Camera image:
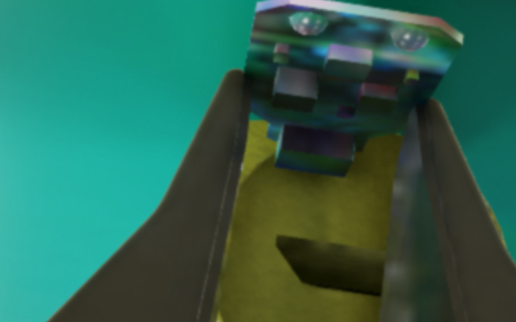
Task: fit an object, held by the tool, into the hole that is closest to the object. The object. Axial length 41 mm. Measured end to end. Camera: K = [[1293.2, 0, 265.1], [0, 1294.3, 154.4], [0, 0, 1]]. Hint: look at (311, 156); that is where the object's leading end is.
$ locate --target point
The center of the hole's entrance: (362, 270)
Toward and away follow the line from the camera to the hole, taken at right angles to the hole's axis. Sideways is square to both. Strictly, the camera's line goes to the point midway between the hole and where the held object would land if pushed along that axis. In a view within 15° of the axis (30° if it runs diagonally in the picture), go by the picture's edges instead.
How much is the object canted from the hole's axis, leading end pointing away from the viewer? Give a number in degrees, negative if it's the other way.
0
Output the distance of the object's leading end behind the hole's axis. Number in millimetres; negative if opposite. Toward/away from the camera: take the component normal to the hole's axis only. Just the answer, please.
9.1
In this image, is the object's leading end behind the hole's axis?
yes
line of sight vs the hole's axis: 15°
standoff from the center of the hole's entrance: 0.7 mm
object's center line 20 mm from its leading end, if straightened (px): (334, 103)
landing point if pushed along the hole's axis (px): (310, 158)
